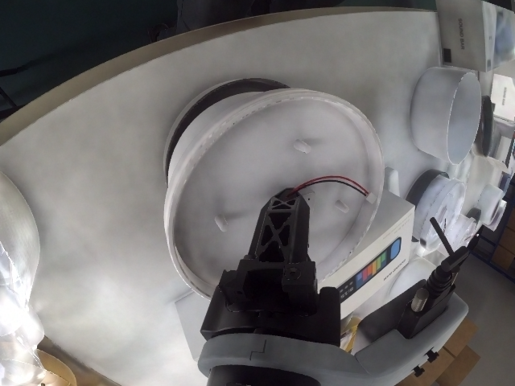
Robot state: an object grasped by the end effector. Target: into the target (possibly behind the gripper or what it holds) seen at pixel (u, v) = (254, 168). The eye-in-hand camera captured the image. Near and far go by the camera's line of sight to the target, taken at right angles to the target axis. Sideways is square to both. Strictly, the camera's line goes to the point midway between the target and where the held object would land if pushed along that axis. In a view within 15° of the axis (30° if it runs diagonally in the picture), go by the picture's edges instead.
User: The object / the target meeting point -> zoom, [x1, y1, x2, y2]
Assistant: [50, 30, 350, 330]
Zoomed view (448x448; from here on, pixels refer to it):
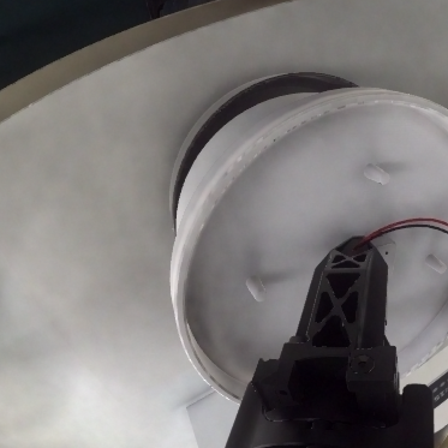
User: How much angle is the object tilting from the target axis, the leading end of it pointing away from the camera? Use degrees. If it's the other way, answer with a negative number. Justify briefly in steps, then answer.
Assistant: If it were straight, the object would be seen about 33° from end-on
It's seen about 33° from end-on
Its tail end leans 33 - 33 = 0°
So: 0
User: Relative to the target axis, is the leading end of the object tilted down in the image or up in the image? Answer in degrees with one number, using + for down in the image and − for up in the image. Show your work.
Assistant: Leading end at (303, 220)
50 mm back along its center line: (342, 259)
If it were straight, that would be at (346, 255)
The difference has a component of 5.3 px down in the image
At about 2.01 px/mm, that's 5.3 / 2.01 = 2.6 mm
Its tail end leans asin(2.6 / 50) = 3° that way, so its leading end points up in the image
So: -3
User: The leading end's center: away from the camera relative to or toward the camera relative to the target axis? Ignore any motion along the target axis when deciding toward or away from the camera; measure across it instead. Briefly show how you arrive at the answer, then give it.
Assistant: Leading end at (303, 220), target at (305, 206)
Gap along the axis ≈ 22.6 mm
Pushed straight in, it lands at (289, 208)
Its miss has a component of 11.8 px toward the camera
Scale that way ≈ 1.31 px/mm
Offset = 11.8 / 1.31 = 9.0 mm
So: Toward
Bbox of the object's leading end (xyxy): [176, 92, 407, 322]
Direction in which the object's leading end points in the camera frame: [-0.40, -0.44, 0.81]
